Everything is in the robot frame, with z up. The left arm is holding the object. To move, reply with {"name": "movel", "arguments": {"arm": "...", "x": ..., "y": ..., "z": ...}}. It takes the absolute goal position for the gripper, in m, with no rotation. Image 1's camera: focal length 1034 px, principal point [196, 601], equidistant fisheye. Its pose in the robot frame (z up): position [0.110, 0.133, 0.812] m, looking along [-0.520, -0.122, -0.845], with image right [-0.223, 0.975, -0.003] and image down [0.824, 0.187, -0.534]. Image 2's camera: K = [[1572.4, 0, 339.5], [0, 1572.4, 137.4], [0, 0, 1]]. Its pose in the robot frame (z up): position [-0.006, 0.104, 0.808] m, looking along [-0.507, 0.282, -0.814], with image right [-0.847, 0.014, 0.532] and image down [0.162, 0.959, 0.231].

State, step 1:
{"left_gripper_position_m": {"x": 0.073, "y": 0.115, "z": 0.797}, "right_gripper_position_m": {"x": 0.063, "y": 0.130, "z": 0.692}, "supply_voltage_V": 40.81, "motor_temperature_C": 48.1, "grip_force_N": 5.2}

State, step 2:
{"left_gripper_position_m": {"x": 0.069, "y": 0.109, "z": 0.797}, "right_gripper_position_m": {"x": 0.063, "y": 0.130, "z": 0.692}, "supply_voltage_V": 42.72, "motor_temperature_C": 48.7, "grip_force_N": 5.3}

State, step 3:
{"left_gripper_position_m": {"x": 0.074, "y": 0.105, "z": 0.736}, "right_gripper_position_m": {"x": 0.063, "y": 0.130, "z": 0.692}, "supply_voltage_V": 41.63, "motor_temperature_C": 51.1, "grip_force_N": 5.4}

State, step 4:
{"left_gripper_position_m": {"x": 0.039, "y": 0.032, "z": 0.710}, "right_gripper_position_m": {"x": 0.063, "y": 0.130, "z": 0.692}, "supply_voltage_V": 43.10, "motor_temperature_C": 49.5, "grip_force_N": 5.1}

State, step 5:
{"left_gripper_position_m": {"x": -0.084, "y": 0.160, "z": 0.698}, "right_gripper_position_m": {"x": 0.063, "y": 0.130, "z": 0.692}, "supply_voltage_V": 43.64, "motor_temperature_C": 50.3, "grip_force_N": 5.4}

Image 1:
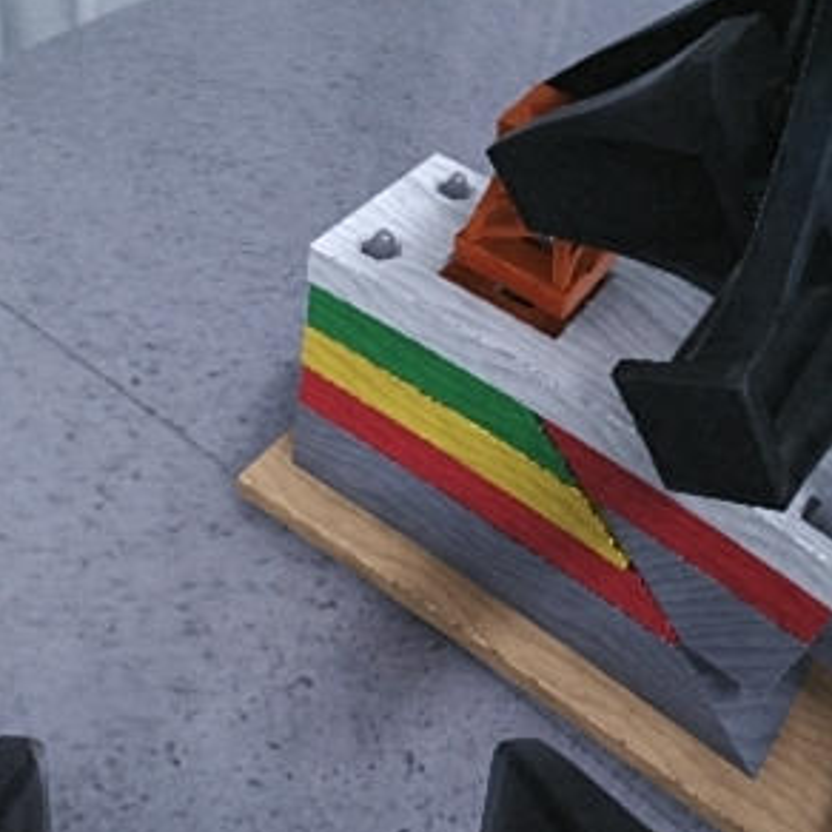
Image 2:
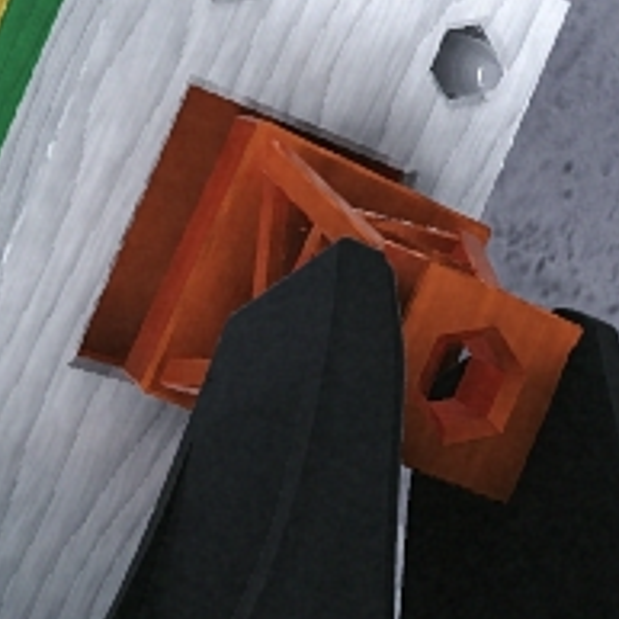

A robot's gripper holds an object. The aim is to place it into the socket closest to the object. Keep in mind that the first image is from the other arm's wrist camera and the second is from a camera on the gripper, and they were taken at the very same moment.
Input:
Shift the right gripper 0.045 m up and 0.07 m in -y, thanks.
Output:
{"name": "movel", "arguments": {"arm": "right", "x": 0.063, "y": 0.060, "z": 0.737}}
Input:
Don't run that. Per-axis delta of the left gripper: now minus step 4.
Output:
{"x": -0.123, "y": 0.128, "z": -0.012}
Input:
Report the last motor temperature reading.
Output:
50.3 C
